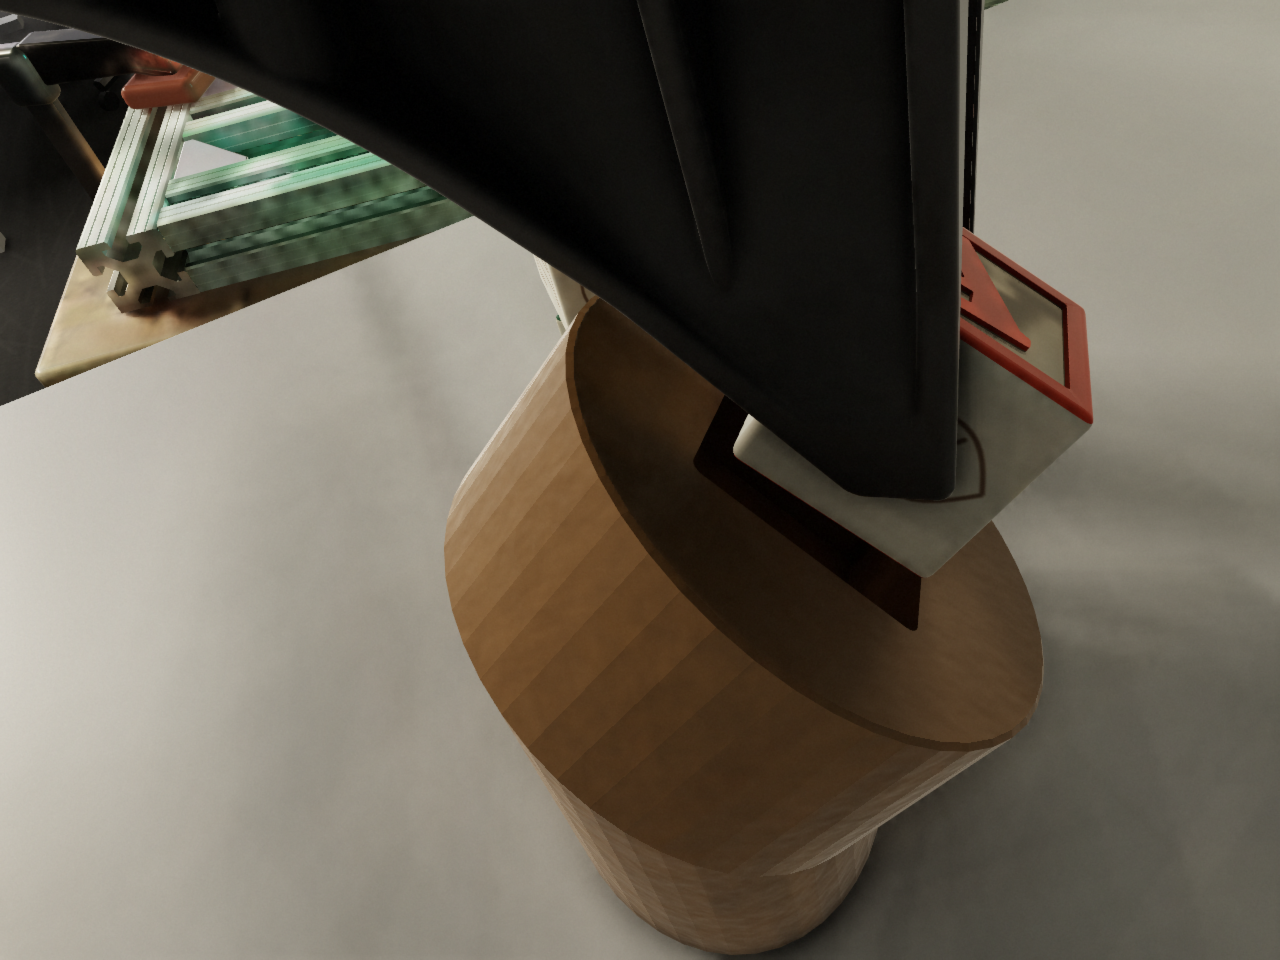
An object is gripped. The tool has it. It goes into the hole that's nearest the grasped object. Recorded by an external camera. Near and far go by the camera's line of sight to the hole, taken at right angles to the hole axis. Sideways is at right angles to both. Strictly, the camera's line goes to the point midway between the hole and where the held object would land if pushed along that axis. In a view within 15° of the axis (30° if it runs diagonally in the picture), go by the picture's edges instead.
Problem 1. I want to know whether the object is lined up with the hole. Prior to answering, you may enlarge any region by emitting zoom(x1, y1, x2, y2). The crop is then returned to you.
zoom(540, 220, 1080, 760)
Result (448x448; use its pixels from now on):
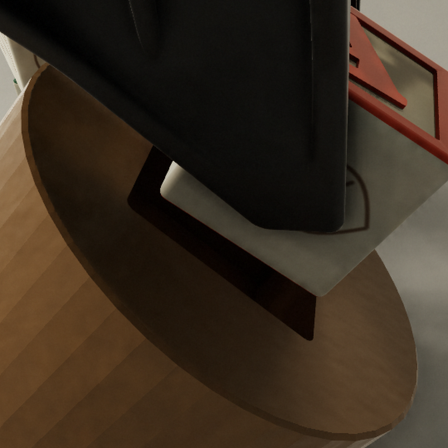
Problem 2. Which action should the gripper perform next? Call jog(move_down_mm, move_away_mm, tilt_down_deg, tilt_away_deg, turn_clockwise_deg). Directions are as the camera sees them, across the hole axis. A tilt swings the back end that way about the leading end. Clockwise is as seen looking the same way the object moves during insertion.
jog(0.1, -0.2, 3, 6, 0)
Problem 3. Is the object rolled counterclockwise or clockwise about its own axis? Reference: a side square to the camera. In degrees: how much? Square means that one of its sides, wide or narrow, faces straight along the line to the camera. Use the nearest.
Counterclockwise, 14.2°
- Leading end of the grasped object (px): [253, 197]
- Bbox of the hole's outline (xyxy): [124, 109, 321, 345]
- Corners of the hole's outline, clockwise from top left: [169, 109], [321, 226], [313, 345], [124, 204]
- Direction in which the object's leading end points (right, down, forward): [-0.45, 0.63, 0.63]
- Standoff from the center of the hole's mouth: 4.8 mm
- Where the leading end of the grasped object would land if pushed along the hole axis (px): [234, 215]
